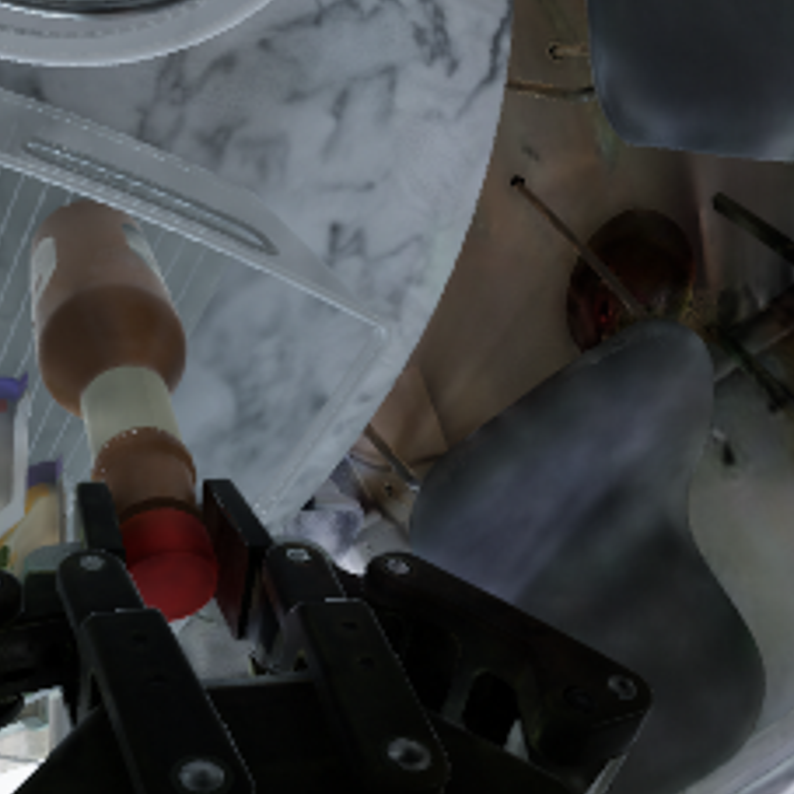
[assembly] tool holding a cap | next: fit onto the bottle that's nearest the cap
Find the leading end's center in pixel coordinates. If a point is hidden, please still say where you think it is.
(157, 549)

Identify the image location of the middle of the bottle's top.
(155, 534)

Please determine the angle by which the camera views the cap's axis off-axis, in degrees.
46 degrees

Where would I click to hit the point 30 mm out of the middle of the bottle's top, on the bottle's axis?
(174, 636)

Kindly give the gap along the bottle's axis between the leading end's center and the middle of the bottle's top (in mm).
3 mm

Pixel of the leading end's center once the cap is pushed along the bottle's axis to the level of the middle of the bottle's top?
(155, 540)

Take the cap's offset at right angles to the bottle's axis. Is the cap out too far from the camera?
Yes
